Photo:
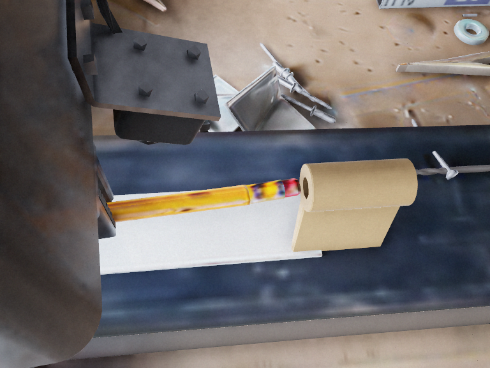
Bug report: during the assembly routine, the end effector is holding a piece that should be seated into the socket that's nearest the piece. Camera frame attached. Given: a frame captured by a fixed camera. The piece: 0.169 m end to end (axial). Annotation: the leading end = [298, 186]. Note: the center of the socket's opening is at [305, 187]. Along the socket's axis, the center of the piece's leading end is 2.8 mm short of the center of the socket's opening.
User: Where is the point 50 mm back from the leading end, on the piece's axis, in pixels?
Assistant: [183, 202]
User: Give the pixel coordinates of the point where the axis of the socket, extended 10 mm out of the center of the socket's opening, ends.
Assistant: [283, 189]
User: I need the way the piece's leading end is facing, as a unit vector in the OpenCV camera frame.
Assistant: [0.98, -0.14, 0.15]
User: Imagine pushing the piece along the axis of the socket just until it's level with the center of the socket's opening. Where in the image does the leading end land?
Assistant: [305, 186]
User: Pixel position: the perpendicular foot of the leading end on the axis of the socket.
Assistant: [299, 188]
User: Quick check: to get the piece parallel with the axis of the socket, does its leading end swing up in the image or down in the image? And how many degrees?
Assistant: Down, 5 degrees
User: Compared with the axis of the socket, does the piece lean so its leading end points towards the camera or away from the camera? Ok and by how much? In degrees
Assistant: 0 degrees
